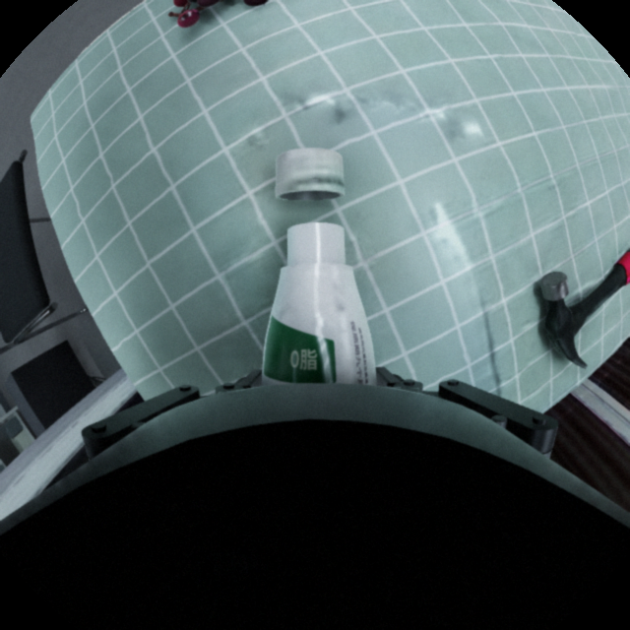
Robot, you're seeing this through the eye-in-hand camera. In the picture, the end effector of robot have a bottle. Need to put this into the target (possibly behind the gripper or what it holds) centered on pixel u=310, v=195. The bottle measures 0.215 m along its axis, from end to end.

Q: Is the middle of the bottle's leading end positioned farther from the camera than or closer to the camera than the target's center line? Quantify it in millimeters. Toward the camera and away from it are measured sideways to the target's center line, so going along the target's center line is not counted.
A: Unclear from this view: probably between 10.0 mm closer and 6.0 mm farther. I'd look again from closer, or from another side.
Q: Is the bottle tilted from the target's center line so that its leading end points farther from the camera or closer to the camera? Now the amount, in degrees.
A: farther, 14°
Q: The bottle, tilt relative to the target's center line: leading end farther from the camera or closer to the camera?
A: farther
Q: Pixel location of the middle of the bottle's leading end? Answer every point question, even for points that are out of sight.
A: (315, 230)
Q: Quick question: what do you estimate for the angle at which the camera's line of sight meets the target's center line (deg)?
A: 81°
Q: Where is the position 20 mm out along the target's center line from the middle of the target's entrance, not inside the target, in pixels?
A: (310, 231)
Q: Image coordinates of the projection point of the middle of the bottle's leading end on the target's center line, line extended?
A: (310, 230)
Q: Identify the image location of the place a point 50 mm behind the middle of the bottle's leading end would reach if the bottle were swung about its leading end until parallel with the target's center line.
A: (317, 320)
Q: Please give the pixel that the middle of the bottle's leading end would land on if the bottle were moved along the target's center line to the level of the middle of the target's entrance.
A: (314, 194)
